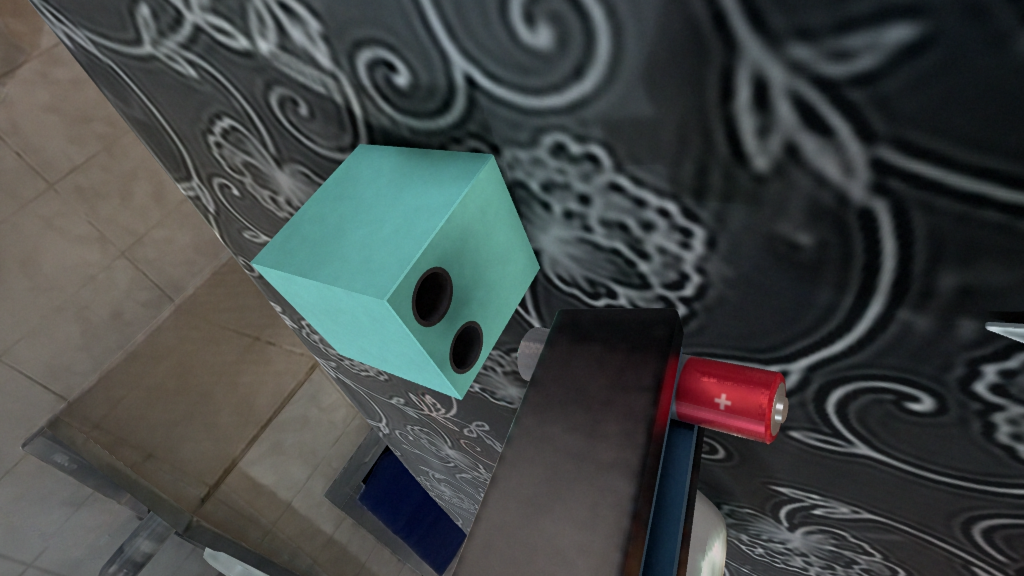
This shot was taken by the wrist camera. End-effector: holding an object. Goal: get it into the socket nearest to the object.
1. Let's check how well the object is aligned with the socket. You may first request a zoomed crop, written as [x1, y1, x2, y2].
[320, 40, 790, 510]
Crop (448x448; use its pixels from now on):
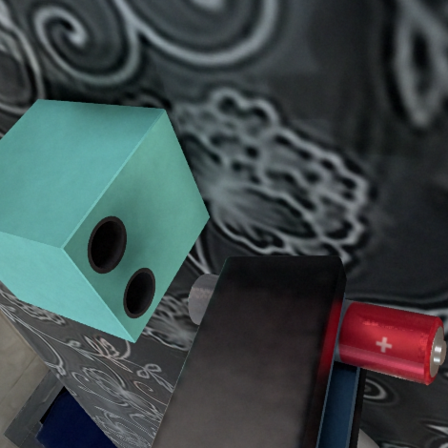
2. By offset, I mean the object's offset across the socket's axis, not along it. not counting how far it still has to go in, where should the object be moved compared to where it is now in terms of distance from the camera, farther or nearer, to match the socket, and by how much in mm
farther, 1.9 mm
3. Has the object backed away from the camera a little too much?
No
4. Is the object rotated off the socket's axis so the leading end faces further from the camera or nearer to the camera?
Further
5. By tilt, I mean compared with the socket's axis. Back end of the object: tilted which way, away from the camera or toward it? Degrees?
Toward the camera, 6°
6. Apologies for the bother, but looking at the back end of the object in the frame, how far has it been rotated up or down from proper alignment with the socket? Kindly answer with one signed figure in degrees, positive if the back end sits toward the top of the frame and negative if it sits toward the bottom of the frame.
+3°
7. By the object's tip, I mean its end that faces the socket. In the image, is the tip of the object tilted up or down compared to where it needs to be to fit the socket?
down
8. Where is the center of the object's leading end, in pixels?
[201, 298]
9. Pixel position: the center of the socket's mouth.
[107, 245]
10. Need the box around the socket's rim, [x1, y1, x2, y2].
[91, 221, 123, 268]
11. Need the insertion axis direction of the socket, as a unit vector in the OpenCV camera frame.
[-0.83, -0.19, 0.52]
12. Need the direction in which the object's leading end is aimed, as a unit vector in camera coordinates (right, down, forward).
[-0.79, -0.11, 0.61]
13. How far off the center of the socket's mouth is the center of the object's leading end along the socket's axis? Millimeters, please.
28.0 mm
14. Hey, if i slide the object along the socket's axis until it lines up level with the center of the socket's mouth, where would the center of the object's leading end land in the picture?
[95, 267]
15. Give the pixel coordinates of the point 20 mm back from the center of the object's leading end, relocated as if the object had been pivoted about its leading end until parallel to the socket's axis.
[296, 326]
